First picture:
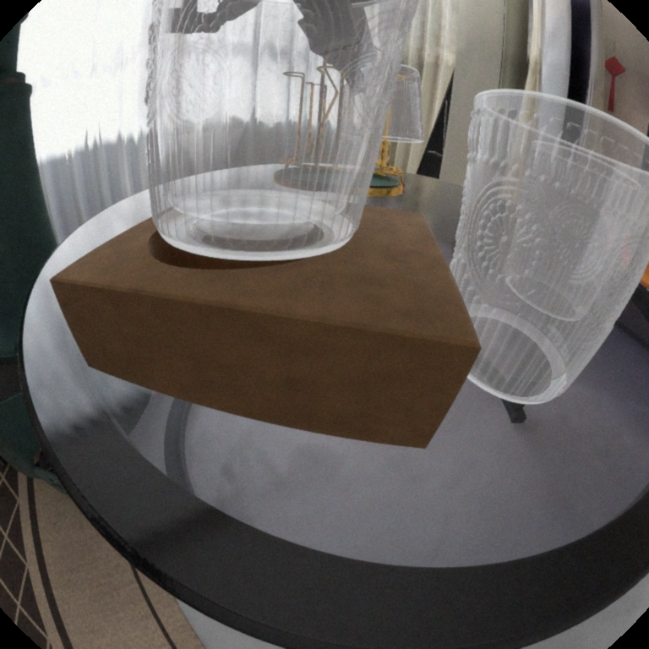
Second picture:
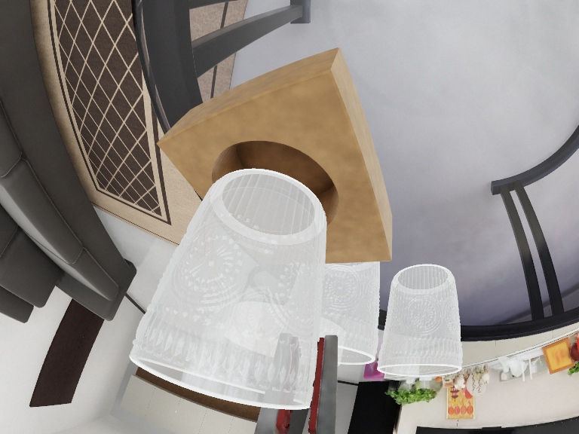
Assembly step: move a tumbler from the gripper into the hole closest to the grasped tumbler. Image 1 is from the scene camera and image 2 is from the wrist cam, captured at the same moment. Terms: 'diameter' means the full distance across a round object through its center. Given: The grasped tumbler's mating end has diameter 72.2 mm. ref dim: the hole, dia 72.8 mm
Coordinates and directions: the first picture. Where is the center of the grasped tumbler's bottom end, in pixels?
(255, 226)

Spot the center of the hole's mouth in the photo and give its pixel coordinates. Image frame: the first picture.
(245, 226)

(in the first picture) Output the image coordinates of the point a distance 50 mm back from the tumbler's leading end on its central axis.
(270, 79)

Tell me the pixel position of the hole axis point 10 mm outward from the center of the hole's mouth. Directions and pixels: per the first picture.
(244, 199)

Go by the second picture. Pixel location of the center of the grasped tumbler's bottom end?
(267, 208)

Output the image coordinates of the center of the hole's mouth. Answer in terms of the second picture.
(272, 196)

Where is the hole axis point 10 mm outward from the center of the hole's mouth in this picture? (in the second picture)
(266, 209)

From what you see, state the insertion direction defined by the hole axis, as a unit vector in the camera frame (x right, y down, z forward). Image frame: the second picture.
[0.25, -0.75, 0.61]

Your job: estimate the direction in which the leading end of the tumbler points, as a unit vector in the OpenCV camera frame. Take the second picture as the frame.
[0.18, -0.79, 0.58]

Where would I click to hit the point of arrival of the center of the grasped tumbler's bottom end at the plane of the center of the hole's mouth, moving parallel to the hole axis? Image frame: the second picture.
(268, 205)

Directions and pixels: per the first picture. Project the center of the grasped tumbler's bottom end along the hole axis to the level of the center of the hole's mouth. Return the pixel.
(255, 232)

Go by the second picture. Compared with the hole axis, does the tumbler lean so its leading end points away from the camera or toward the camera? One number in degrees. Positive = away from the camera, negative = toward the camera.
-1

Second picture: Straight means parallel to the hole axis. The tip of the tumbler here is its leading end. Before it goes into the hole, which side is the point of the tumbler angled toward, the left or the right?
It's angled toward the left.

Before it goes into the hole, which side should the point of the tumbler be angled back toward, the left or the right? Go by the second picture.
It should be angled back toward the right.

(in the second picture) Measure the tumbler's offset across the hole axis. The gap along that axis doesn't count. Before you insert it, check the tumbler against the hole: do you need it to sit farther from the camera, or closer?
Closer

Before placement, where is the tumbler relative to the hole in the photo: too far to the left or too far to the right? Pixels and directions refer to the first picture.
It's too far to the right.
